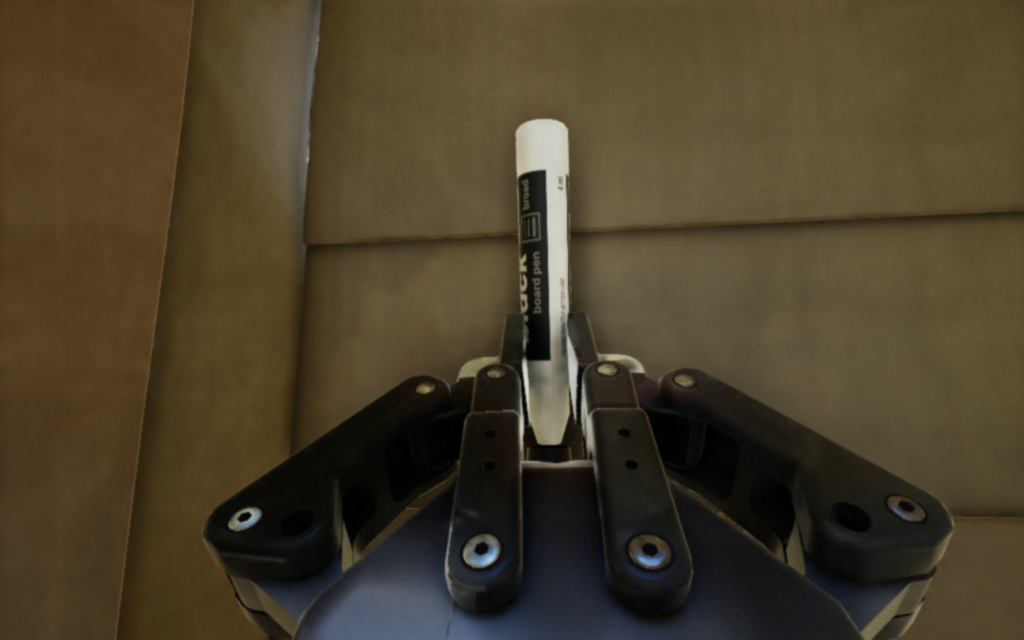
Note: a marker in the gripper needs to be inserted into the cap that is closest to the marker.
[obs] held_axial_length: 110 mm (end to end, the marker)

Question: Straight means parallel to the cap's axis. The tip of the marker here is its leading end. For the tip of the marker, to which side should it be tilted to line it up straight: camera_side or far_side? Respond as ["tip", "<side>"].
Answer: ["tip", "camera_side"]
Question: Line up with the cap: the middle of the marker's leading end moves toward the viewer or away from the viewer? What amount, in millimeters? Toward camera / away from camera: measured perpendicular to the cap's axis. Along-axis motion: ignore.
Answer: Unclear from this view: probably between 10.0 mm toward and 8.0 mm away. I'd look again from closer, or from another side.
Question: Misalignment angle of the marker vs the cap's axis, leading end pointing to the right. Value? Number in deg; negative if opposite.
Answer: 0
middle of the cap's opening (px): [548, 447]
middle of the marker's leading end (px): [549, 442]
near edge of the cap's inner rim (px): [548, 449]
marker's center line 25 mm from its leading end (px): [547, 369]
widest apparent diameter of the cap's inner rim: 41 px
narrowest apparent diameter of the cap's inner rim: 4 px
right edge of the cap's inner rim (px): [569, 447]
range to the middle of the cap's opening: 17.3 cm
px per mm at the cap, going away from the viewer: 0.2
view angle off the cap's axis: 85 deg
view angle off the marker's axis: 78 deg
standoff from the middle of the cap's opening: 1.9 mm
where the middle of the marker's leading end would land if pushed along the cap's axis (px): [549, 448]
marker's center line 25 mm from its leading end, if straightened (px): [547, 369]
